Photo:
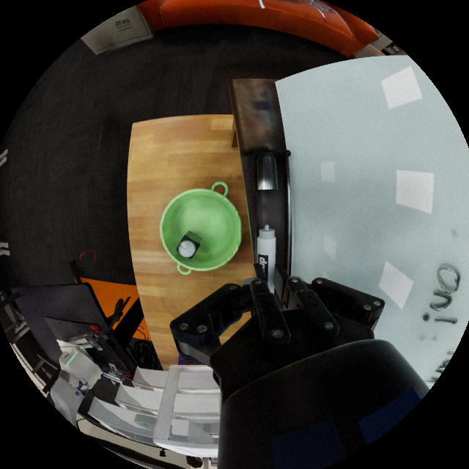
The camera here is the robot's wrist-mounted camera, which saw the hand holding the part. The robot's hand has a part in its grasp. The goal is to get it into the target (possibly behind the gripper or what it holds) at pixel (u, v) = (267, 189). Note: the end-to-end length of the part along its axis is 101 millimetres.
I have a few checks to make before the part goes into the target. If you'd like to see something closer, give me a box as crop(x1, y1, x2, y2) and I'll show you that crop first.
crop(220, 170, 340, 290)
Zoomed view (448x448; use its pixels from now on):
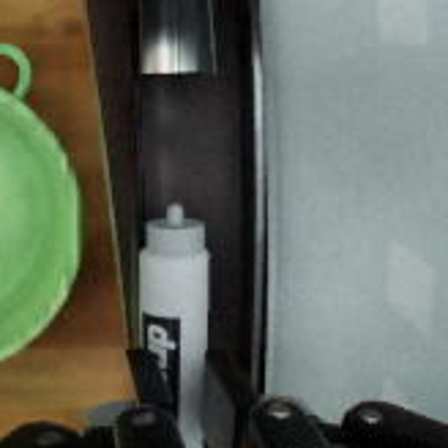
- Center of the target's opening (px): (178, 73)
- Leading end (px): (174, 203)
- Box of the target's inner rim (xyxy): [145, 72, 210, 75]
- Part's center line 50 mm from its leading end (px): (174, 388)
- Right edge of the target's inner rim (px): (210, 73)
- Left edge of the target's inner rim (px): (145, 74)
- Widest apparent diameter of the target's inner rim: 64 px
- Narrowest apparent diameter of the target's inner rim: 3 px
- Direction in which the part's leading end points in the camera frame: [-0.05, -0.98, -0.21]
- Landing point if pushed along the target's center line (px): (171, 73)
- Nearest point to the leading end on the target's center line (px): (181, 203)

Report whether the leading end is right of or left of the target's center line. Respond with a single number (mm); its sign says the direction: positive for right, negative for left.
-2

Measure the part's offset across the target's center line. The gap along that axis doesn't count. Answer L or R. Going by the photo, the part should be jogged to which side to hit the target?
R
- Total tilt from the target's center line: 1°
